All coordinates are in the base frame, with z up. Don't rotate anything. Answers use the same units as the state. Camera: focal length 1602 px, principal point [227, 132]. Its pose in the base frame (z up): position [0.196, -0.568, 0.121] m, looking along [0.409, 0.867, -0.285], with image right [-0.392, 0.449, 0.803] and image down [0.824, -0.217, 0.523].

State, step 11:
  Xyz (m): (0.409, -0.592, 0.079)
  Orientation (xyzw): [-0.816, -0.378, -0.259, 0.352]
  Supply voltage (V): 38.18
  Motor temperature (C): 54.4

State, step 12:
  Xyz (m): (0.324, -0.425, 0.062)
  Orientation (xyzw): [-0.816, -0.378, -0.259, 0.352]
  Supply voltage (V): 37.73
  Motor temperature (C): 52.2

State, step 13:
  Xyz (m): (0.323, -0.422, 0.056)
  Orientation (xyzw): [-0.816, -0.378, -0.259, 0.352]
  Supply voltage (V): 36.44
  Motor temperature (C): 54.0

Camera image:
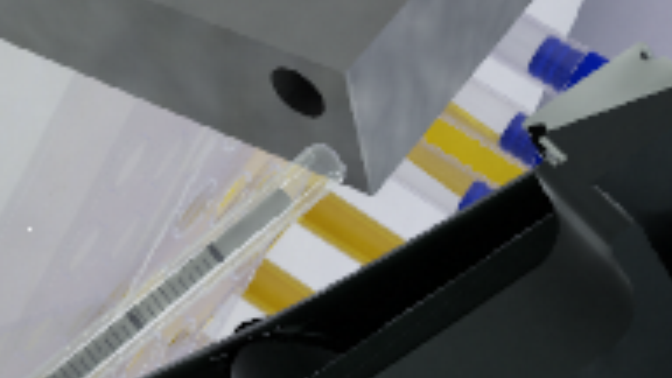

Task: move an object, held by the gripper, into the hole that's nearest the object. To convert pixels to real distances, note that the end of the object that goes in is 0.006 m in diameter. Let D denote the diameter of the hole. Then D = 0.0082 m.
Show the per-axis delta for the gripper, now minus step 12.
(-0.001, 0.003, -0.006)
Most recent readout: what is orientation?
[-0.816, -0.378, -0.259, 0.352]
